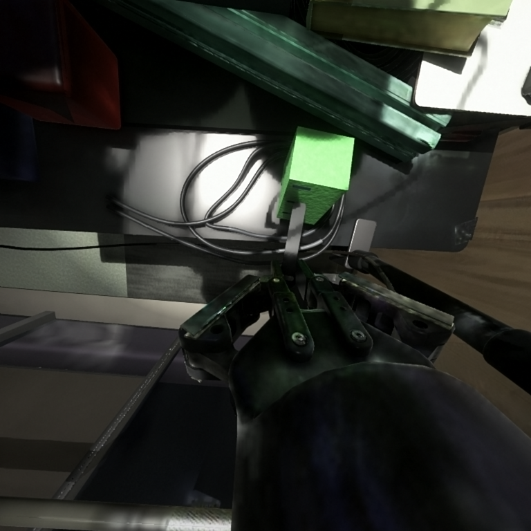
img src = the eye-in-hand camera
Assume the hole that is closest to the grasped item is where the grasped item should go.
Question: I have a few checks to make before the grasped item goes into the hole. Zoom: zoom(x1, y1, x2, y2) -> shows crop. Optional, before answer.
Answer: zoom(250, 180, 350, 280)
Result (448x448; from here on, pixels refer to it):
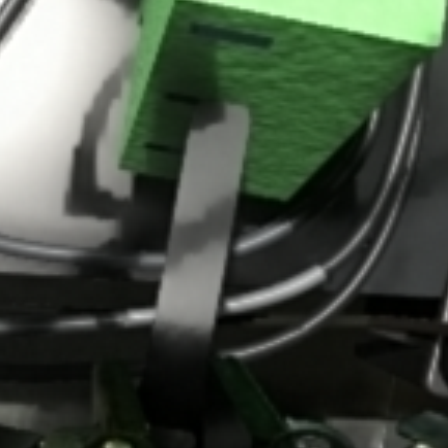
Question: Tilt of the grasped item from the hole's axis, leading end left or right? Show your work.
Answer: Leading end at (224, 102)
50 mm back along its center line: (180, 335)
If it were straight, that would be at (188, 331)
The difference has a component of 6.9 px left
At about 4.87 px/mm, that's 6.9 / 4.87 = 1.4 mm
Its rear end leans asin(1.4 / 50) = 2° that way, so its leading end points right
Answer: Right
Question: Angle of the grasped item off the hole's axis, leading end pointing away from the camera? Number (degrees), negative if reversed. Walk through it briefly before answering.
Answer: If it were straight, the grasped item would be seen about 63° from end-on
It's seen about 72° from end-on
Its rear end leans 72 - 63 = 9° farther from the camera, so its leading end points closer to the camera
Answer: -9
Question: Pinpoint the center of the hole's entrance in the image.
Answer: (198, 101)
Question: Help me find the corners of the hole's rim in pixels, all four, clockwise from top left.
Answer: (167, 91), (232, 104), (228, 111), (164, 99)
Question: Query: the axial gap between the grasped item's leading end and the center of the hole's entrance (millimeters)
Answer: 0.4
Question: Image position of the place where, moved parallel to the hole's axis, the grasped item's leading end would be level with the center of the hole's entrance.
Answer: (224, 100)
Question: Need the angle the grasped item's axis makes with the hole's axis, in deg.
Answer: 9
